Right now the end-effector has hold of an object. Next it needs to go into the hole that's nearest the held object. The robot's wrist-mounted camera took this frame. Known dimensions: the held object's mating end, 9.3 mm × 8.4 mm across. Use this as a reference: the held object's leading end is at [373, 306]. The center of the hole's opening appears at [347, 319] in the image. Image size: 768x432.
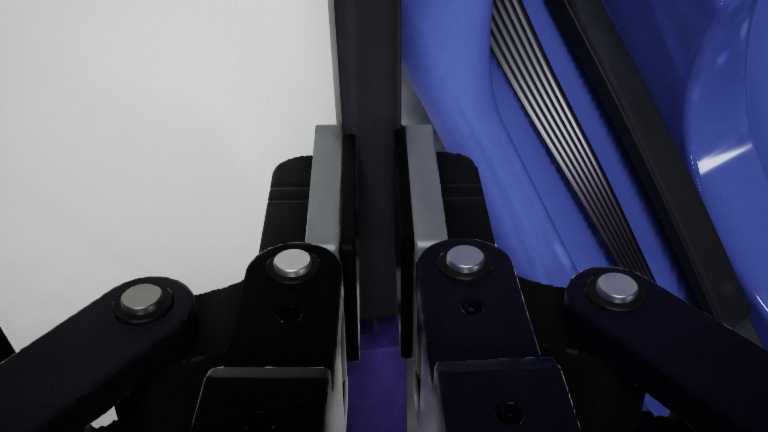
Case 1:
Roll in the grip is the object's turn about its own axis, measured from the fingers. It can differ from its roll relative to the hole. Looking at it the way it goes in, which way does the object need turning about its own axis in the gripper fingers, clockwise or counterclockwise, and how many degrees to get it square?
11° clockwise
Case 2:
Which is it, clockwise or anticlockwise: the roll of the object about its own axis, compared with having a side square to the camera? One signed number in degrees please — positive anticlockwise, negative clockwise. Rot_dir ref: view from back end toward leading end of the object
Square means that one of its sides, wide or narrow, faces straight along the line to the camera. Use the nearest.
10
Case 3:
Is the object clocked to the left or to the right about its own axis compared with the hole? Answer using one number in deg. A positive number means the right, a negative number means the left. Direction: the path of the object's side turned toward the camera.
2
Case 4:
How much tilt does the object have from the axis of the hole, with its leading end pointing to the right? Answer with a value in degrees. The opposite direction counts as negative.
1
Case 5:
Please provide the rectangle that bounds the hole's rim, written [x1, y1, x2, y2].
[315, 301, 380, 339]
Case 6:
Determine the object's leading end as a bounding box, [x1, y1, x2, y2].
[347, 291, 399, 323]
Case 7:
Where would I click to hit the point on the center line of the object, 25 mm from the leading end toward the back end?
[369, 193]
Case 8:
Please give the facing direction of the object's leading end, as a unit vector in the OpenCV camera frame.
[0.02, 0.87, 0.50]
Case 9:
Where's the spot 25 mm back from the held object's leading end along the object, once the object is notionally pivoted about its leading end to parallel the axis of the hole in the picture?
[370, 192]
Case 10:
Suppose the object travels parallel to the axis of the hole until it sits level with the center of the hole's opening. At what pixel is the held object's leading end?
[373, 319]
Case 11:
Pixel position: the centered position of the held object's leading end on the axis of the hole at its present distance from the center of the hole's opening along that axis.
[347, 307]
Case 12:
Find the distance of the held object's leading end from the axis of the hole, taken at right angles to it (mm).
5
